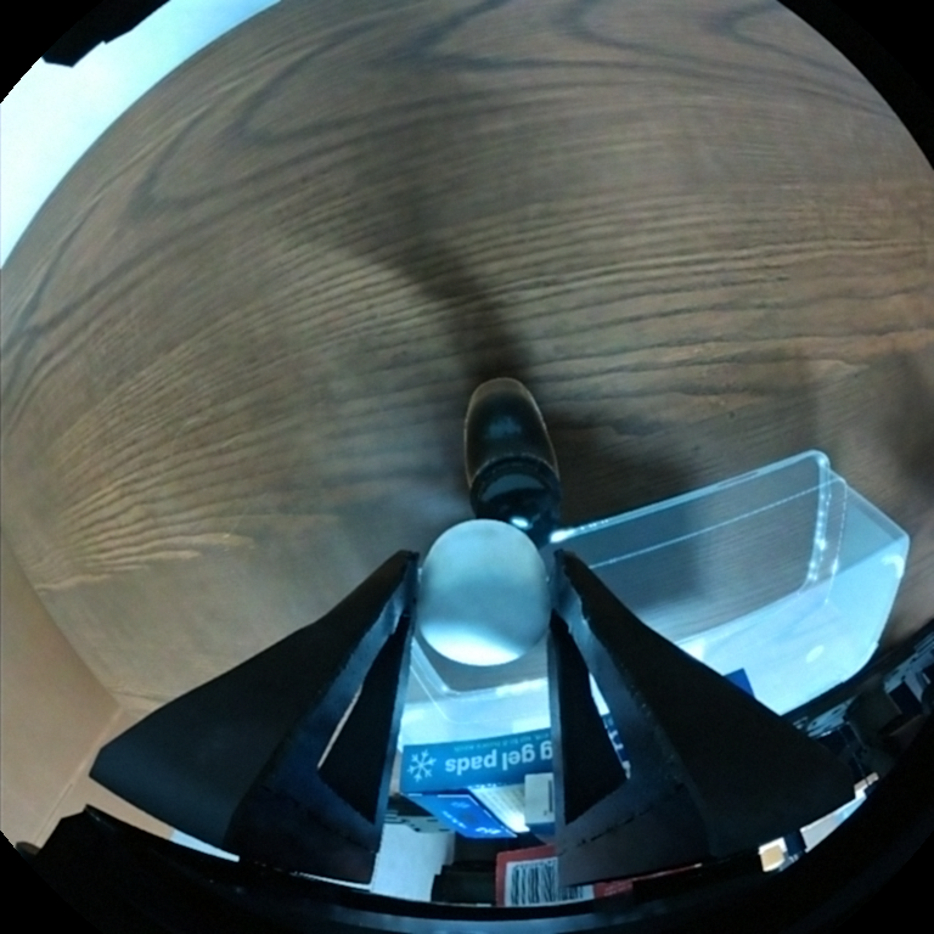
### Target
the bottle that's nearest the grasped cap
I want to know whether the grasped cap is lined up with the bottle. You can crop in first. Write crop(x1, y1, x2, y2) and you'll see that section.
crop(390, 390, 620, 620)
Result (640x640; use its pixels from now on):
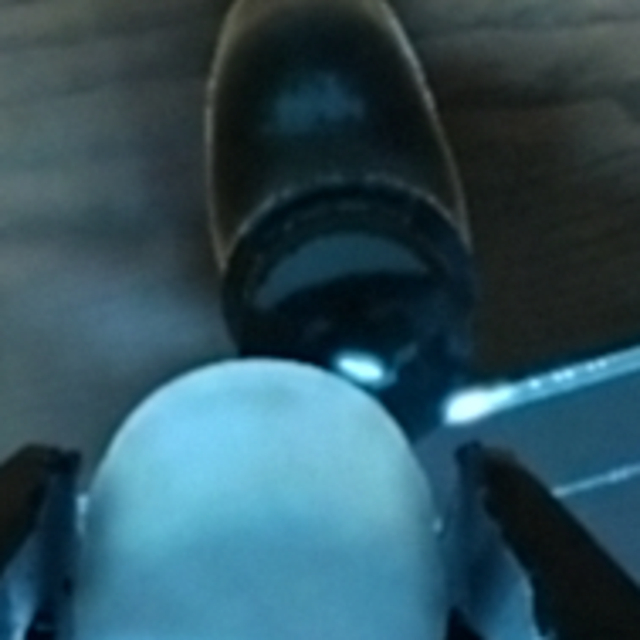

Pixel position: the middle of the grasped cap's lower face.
(259, 494)

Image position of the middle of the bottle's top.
(356, 362)

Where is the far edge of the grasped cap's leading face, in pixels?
(266, 612)

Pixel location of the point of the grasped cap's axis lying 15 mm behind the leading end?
(260, 599)

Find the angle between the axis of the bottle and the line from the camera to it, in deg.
29°

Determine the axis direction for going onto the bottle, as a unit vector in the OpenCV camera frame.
[0.06, -0.36, 0.93]

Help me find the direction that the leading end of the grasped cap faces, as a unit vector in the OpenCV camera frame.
[0.03, -0.36, 0.93]

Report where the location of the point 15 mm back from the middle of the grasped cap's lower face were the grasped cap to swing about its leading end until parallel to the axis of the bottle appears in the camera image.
(255, 599)

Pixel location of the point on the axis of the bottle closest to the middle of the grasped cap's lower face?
(365, 445)

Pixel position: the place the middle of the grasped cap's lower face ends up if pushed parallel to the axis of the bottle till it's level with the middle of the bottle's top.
(263, 408)

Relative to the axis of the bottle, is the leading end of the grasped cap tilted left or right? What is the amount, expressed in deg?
Left, 2°

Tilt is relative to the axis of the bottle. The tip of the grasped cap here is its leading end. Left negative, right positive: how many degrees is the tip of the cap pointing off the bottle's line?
-2°

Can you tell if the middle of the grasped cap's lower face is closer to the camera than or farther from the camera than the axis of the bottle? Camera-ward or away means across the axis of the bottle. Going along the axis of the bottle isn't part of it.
Farther

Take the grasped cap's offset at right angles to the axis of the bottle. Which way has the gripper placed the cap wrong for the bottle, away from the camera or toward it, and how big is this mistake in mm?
Away from the camera, 5.1 mm.
